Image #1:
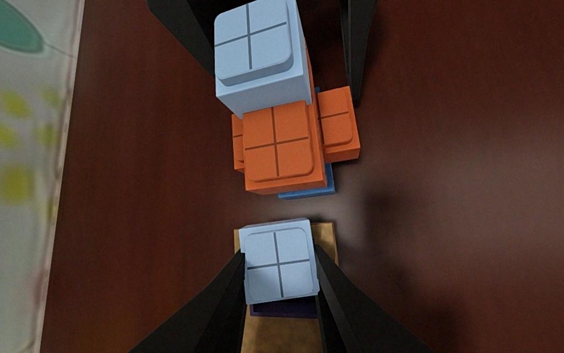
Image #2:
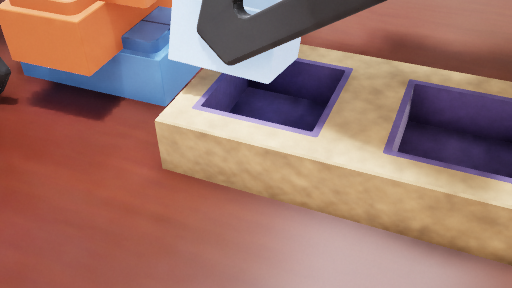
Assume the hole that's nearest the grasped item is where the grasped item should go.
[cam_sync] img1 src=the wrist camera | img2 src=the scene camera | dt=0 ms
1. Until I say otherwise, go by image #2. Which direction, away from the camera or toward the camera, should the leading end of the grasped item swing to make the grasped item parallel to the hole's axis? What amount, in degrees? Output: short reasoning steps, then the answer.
Leading end at (236, 58)
10 mm back along its center line: (240, 26)
If it were straight, that would be at (235, 29)
The difference has a component of 3.3 px away from the camera
At about 1.52 px/mm, that's 3.3 / 1.52 = 2.2 mm
Its rear end leans asin(2.2 / 10) = 13° that way, so its leading end points toward the camera
Answer: Away, 13 deg
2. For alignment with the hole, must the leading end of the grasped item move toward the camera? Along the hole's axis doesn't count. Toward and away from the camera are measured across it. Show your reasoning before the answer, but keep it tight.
Image #2: leading end at (236, 58), hole at (276, 87)
Image #1: leading end at (279, 252), hole at (281, 277)
Let g be the gap along the axis, d the offset away from image #2's camera, and s the offset to the right in image #2
s ≈ -12.1 mm
In image #2 it looks 9.0 mm out along the axis: 0.84 g + 0.54 d + 0.02 s = 9.0
In image #1 it looks -7.0 mm out along the axis: 0.37 g - 0.89 d + 0.26 s = -7.0
Solving: g = 6.5 mm, d = 7.0 mm
Answer: Yes
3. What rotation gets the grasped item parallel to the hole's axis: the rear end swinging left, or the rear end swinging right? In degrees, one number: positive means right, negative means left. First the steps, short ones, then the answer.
Leading end at (236, 58)
10 mm back along its center line: (240, 26)
If it were straight, that would be at (235, 29)
The difference has a component of 5.3 px right
At about 3.3 px/mm, that's 5.3 / 3.3 = 1.6 mm
Its rear end leans asin(1.6 / 10) = 9° that way, so its leading end points left
Answer: -9
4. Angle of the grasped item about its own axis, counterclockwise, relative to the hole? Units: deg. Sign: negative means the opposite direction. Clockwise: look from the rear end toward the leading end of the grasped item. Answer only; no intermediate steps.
3
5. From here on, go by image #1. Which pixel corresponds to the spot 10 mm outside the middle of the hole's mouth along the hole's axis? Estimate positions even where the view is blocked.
(276, 282)
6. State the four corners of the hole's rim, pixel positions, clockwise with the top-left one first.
(250, 245), (310, 242), (318, 314), (253, 312)
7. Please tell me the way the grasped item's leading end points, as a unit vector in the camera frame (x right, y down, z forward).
[0.01, 0.14, 0.99]
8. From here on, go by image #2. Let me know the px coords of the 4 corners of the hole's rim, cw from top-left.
(247, 51), (346, 70), (312, 132), (200, 106)
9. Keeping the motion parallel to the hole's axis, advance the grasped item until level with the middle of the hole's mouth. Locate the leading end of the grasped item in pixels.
(237, 76)
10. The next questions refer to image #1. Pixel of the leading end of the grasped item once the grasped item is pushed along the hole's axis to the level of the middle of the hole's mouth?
(282, 250)
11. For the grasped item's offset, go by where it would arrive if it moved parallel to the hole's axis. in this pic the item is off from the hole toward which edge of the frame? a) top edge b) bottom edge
a
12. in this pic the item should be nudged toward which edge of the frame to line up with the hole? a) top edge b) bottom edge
b
